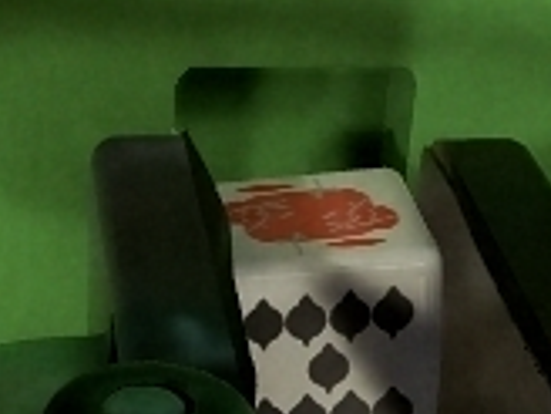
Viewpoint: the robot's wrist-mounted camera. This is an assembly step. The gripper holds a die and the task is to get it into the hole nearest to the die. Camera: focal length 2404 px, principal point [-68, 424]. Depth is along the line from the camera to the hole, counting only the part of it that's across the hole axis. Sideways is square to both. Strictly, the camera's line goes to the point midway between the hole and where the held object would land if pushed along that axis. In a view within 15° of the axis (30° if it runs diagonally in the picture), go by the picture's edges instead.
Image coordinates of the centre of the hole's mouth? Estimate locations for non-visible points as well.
[287, 178]
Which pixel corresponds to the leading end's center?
[291, 270]
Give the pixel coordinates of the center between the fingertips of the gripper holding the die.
[299, 264]
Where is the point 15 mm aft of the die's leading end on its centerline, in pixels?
[324, 362]
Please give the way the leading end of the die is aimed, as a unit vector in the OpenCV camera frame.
[-0.02, -0.48, 0.88]
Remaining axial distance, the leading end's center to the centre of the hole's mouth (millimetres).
11.5 mm
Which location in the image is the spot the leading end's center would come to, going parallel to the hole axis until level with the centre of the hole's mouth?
[269, 206]
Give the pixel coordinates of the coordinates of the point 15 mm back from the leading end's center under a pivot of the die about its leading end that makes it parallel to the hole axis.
[323, 364]
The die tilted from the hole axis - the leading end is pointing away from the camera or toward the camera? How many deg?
away, 1°
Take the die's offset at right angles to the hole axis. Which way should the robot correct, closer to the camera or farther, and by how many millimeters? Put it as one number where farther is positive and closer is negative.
-1.7 mm
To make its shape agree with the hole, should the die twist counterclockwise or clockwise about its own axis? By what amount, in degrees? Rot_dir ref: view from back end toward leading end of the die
clockwise, 5°
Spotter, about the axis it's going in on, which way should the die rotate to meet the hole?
Clockwise
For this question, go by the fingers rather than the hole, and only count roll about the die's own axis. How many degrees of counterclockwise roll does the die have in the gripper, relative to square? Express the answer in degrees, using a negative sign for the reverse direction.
6
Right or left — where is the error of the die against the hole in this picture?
Left
